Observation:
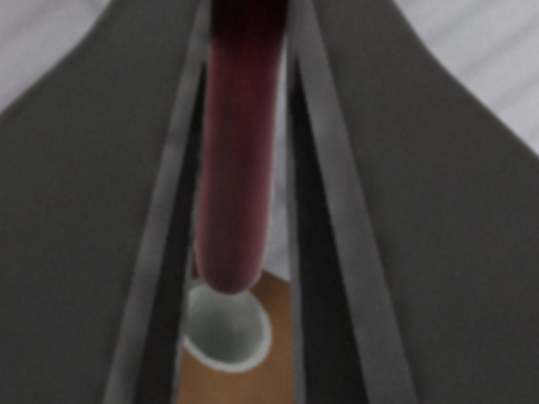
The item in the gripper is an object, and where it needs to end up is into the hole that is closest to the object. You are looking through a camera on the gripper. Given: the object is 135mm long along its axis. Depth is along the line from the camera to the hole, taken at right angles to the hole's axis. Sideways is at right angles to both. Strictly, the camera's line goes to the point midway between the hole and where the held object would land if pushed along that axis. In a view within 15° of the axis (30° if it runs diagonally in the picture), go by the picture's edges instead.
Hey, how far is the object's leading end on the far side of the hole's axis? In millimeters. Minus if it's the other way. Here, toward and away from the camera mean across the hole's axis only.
4.1
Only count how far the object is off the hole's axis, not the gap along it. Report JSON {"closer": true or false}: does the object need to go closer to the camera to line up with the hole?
{"closer": true}
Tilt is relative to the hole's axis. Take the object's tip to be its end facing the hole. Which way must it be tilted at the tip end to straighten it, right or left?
left
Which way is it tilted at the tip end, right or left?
right
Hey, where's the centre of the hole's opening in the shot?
(222, 322)
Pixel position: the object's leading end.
(228, 278)
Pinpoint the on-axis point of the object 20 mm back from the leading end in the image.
(235, 181)
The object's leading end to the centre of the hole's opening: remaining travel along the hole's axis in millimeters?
0.9 mm
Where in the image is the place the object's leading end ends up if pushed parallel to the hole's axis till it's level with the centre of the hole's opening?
(225, 282)
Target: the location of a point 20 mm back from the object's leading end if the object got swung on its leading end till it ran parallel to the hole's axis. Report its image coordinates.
(292, 190)
